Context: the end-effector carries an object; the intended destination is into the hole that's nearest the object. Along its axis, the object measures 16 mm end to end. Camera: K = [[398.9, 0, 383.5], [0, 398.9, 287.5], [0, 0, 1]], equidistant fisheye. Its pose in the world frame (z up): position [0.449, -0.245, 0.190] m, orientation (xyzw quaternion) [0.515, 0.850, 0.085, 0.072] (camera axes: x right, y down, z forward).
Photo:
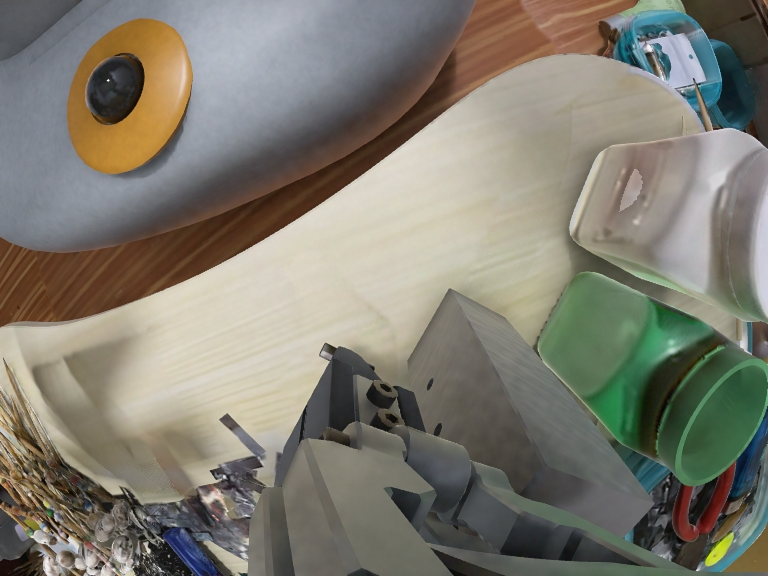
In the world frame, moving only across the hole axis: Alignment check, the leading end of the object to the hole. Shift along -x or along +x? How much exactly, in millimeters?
+x, 5 mm
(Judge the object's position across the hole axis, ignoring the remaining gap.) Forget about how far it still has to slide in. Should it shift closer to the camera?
Yes
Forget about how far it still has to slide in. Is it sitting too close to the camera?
No
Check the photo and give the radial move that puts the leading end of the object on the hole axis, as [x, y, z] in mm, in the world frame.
[5.2, 0.0, 6.5]
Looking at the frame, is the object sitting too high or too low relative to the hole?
Too high
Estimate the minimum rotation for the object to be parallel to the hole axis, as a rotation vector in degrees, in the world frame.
[4, 0, 1]
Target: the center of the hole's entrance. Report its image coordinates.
[437, 430]
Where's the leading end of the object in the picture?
[371, 373]
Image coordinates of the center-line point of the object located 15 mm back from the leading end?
[326, 351]
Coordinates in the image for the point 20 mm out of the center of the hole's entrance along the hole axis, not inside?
[378, 404]
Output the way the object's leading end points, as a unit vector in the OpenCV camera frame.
[0.88, 0.46, 0.14]
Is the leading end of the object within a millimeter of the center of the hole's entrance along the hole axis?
no
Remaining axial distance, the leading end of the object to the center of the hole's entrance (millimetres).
25 mm
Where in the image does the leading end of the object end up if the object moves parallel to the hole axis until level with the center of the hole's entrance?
[444, 407]
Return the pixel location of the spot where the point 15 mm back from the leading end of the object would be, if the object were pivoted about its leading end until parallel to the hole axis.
[326, 351]
